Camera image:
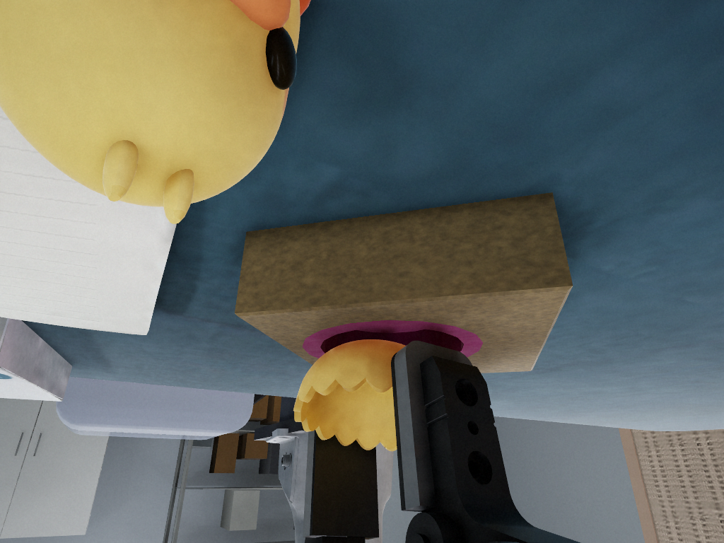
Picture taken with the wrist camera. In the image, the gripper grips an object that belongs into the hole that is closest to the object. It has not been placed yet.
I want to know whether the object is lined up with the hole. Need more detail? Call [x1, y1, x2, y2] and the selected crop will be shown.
[210, 160, 540, 490]
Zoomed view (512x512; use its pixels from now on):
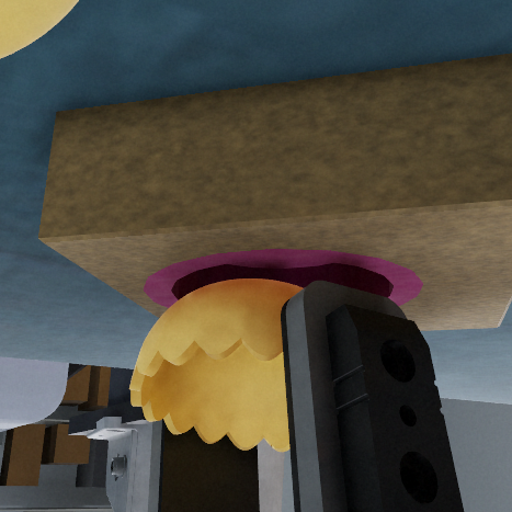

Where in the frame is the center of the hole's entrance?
[281, 293]

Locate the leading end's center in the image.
[259, 310]

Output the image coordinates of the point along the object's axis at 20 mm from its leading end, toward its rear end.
[253, 407]

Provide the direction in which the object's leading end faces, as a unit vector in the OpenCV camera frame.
[0.08, -0.76, 0.65]

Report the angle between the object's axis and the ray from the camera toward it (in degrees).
61 degrees

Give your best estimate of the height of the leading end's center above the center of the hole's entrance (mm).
3.7 mm

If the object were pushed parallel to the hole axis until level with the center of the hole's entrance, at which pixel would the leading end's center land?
[259, 292]

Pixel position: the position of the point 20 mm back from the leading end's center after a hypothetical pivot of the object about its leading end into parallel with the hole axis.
[260, 414]

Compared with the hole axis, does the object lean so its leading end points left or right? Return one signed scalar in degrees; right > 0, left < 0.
3

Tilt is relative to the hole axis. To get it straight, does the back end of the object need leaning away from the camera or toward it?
Away from the camera

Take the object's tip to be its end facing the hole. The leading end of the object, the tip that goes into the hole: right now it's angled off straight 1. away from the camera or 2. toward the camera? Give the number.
1

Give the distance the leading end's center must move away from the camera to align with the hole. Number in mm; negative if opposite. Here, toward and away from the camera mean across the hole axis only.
0.3

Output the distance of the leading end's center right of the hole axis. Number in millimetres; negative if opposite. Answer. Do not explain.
-4.6

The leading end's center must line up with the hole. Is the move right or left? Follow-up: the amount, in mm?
Right, 4.6 mm
